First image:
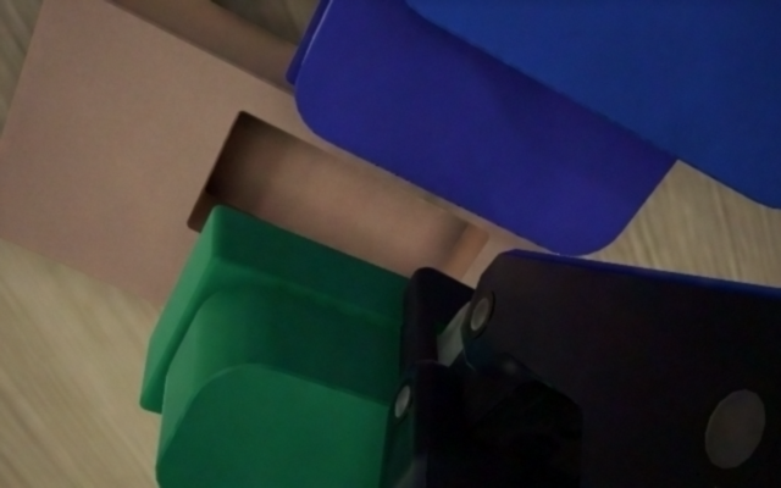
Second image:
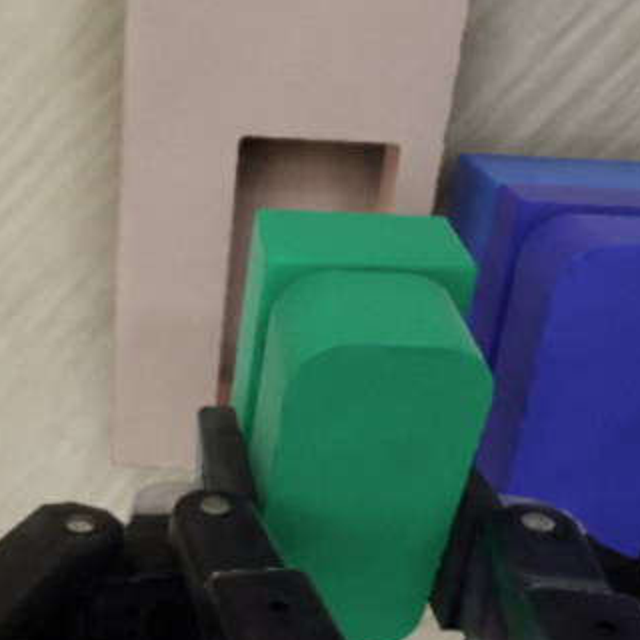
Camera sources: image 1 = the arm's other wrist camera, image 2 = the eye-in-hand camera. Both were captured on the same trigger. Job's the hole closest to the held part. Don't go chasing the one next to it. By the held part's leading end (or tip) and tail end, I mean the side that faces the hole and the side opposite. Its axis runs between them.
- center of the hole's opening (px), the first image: (338, 230)
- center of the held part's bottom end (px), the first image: (338, 330)
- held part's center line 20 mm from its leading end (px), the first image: (352, 399)
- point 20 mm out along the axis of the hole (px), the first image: (331, 275)
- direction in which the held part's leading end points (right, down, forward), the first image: [-0.17, -0.49, 0.86]
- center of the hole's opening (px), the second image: (301, 288)
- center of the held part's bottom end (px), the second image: (321, 372)
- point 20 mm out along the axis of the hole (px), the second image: (307, 319)
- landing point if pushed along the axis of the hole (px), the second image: (307, 301)
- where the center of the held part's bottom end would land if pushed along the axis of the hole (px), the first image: (352, 230)

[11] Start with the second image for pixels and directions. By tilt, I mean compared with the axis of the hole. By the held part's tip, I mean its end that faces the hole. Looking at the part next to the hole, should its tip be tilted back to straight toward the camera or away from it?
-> Its tip should be tilted back away from the camera.

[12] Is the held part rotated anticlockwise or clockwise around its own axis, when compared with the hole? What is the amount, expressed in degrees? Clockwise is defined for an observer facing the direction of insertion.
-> 1° clockwise

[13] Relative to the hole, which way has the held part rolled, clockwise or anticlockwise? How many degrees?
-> 1° clockwise

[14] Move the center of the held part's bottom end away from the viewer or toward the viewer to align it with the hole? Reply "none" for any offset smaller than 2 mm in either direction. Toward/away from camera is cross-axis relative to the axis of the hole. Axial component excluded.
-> toward

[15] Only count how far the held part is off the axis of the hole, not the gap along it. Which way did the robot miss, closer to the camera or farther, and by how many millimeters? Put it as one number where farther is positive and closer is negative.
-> +3.2 mm

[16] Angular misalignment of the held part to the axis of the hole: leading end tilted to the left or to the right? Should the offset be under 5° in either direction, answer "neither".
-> neither

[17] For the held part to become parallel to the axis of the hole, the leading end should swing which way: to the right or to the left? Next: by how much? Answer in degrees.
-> 2° right

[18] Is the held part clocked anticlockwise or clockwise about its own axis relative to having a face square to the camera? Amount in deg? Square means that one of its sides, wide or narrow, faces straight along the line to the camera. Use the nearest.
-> 21° clockwise
